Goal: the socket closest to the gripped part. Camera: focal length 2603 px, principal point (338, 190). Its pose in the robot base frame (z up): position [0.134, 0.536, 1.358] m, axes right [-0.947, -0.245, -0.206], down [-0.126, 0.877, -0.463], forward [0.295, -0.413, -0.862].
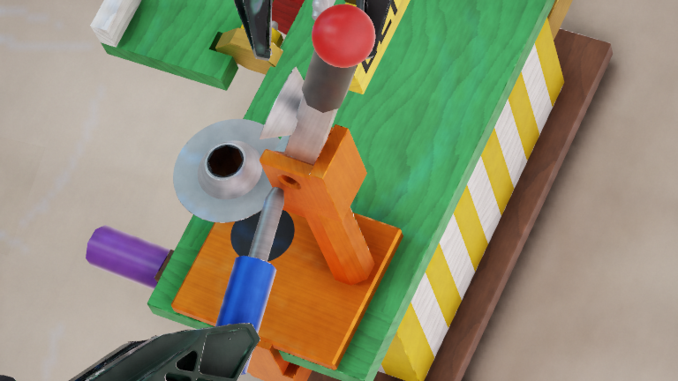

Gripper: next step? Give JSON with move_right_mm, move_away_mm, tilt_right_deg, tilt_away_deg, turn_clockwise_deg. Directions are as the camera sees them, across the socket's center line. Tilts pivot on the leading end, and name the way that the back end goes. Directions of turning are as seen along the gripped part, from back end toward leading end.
{"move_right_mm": 2.0, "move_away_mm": -7.7, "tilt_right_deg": -10, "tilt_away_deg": -3, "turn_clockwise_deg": 0}
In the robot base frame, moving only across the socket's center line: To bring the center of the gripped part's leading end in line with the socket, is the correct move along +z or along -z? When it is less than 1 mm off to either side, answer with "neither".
+z
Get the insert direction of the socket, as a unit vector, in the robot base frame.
[-0.19, -0.98, 0.02]
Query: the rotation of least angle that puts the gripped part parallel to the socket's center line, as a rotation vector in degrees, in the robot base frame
[7, -1, -8]
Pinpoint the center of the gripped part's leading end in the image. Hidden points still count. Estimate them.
(278, 188)
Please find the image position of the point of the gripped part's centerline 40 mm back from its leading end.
(242, 311)
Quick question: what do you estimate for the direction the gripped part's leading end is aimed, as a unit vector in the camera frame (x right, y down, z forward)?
[0.27, -0.92, 0.27]
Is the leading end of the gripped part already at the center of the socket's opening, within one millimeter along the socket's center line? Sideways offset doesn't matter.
yes
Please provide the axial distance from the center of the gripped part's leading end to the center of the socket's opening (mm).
0.9 mm
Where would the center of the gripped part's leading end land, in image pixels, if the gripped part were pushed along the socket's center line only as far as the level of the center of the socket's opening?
(279, 186)
